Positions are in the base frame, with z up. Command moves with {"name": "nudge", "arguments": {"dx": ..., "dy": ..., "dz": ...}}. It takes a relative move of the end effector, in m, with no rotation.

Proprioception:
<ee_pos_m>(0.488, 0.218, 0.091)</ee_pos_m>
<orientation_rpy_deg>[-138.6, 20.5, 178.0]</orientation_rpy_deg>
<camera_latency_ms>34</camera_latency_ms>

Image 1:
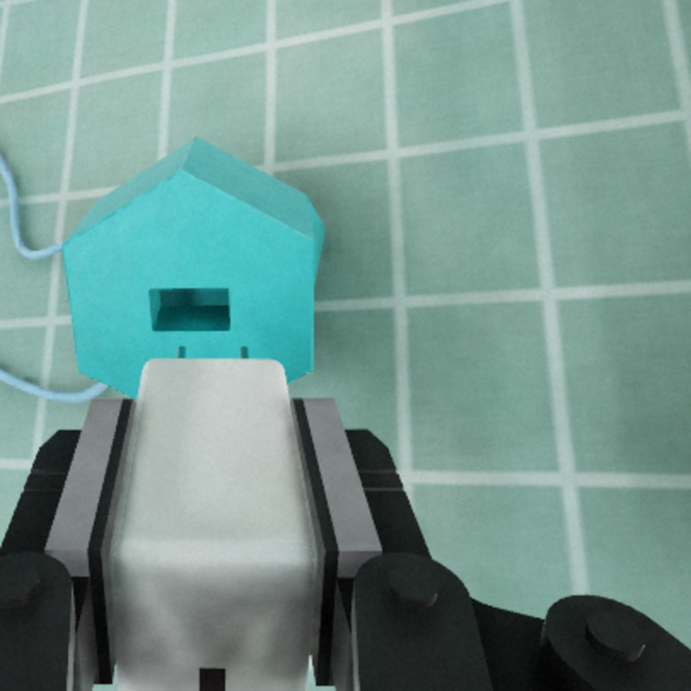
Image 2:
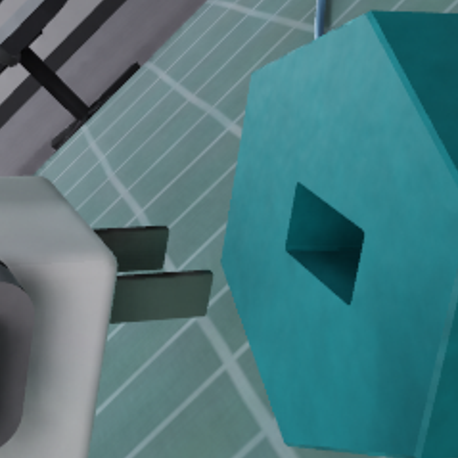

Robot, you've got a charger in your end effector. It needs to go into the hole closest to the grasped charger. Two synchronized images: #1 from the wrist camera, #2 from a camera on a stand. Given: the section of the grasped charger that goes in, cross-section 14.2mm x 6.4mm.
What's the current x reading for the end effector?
0.488
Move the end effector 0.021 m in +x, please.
{"name": "nudge", "arguments": {"dx": 0.021, "dy": 0.000, "dz": 0.000}}
